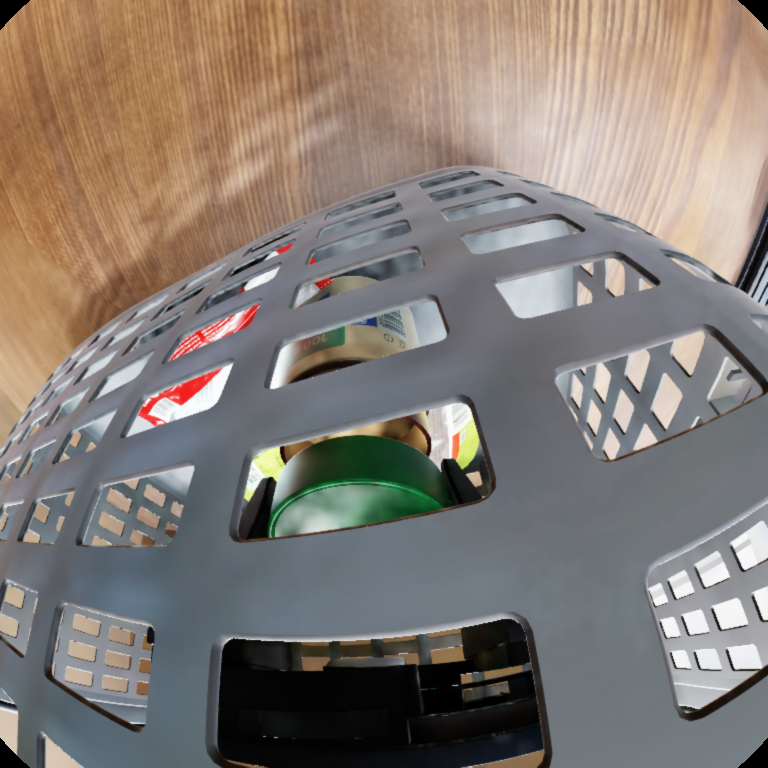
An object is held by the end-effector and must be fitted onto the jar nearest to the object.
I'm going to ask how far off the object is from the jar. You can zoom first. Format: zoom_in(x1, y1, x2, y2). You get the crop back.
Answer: zoom_in(210, 310, 520, 620)
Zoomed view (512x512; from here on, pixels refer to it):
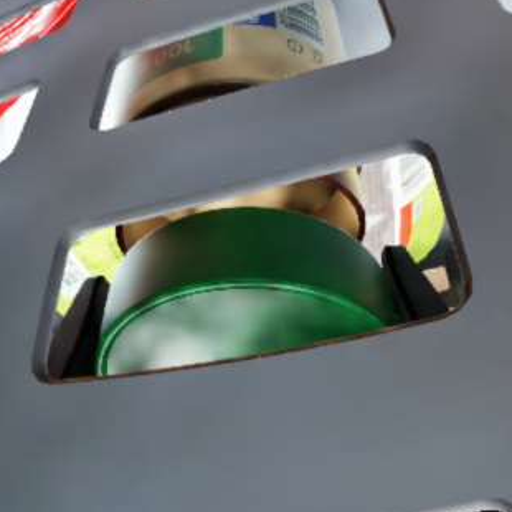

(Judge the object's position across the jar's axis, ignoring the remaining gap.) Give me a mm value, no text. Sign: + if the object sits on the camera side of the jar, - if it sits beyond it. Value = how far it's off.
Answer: -9

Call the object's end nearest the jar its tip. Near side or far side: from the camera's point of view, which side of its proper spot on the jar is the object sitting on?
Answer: Far side

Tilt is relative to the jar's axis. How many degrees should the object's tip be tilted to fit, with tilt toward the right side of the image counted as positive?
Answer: -2°

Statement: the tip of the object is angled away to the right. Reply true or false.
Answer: true

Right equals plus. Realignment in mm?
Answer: -1 mm

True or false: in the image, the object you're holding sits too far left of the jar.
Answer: False

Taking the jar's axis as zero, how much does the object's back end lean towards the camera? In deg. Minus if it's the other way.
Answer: +18
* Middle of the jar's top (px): (241, 240)
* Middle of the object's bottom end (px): (250, 318)
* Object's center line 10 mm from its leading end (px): (249, 351)
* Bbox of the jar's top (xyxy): [116, 159, 367, 297]
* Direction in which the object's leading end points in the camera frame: [-0.04, -0.47, 0.88]
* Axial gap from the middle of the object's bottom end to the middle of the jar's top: 16 mm
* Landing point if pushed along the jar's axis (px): (247, 259)
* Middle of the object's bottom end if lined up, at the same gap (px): (243, 302)
